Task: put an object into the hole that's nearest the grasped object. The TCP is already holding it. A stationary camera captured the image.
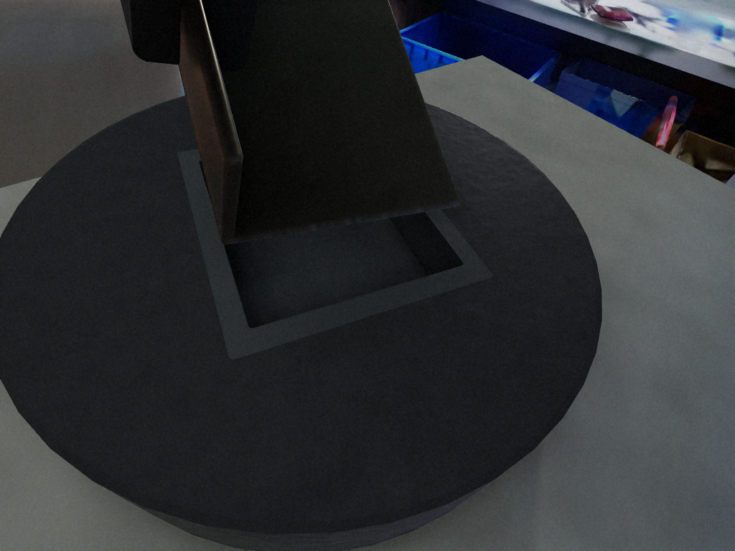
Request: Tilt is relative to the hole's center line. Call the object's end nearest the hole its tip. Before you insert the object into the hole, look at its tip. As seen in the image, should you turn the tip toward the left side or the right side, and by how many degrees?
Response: The right side, 13.1 degrees
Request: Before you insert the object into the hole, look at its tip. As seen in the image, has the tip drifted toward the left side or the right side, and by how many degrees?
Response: The left side, 13.1 degrees
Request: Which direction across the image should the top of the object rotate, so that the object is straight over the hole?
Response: Left
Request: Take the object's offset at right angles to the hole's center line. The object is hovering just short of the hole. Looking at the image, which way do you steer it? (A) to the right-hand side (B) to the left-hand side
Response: A
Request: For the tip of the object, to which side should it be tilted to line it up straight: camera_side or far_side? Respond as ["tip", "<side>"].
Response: ["tip", "camera_side"]
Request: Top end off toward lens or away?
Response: toward
